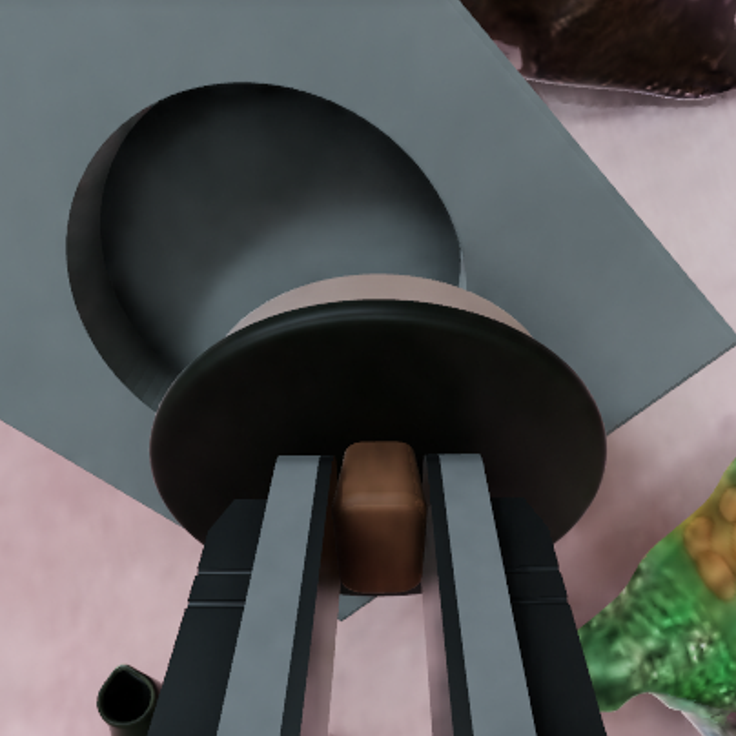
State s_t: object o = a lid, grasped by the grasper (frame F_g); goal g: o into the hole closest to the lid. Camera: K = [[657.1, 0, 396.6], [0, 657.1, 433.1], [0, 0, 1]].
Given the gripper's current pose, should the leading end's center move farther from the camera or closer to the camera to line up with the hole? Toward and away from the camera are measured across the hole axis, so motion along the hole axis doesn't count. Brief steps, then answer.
Leading end at (380,416), hole at (269,302)
Gap along the axis ≈ 20.2 mm
Pushed straight in, it lands at (384,350)
Its miss has a component of 21.1 px farther from the camera
Scale that way ≈ 5.25 px/mm
Offset = 21.1 / 5.25 = 4.0 mm
Final answer: Closer

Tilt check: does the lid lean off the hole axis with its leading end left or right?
Left

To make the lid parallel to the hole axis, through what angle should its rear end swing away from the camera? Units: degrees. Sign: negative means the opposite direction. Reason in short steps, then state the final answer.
If it were straight, the lid would be seen about 35° from end-on
It's seen about 47° from end-on
Its rear end leans 47 - 35 = 12° farther from the camera, so its leading end points closer to the camera
Final answer: -12

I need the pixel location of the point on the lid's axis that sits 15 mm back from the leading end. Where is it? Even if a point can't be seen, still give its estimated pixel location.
(380,498)

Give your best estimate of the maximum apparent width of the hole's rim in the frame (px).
413

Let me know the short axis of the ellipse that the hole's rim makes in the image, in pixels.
359

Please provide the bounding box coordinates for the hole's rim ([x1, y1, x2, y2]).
[65, 82, 466, 457]

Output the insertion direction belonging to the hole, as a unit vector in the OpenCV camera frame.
[0.01, -0.59, 0.81]

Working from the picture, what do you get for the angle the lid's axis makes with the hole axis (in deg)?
12
